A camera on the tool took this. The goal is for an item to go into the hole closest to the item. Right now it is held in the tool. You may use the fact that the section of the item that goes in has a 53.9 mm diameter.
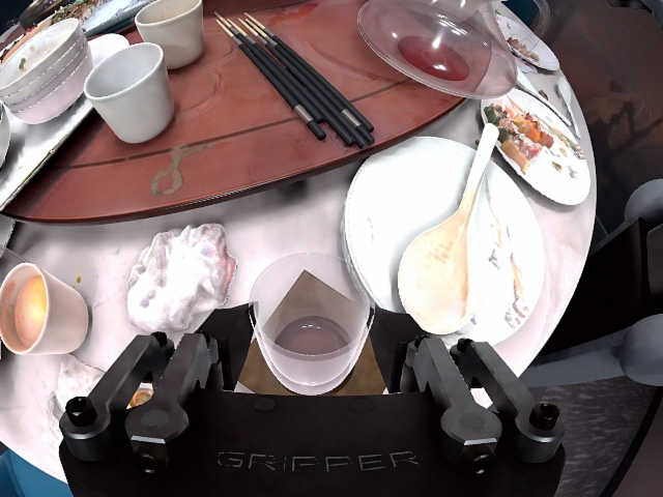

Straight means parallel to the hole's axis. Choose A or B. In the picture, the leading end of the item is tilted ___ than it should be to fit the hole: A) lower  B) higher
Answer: A
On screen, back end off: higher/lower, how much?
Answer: Higher, 21°
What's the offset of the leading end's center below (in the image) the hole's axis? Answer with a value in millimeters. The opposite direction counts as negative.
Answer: 0
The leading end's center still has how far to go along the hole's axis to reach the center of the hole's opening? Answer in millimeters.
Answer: Unclear when looking along the axis: probably 6 to 27 mm. A look from the side would help.
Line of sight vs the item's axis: 21°
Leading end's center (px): [310, 357]
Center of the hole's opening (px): [313, 357]
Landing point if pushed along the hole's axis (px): [309, 357]
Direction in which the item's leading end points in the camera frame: [-0.07, 0.66, 0.75]
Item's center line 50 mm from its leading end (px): [311, 320]
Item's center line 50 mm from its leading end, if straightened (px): [317, 358]
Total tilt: 21°
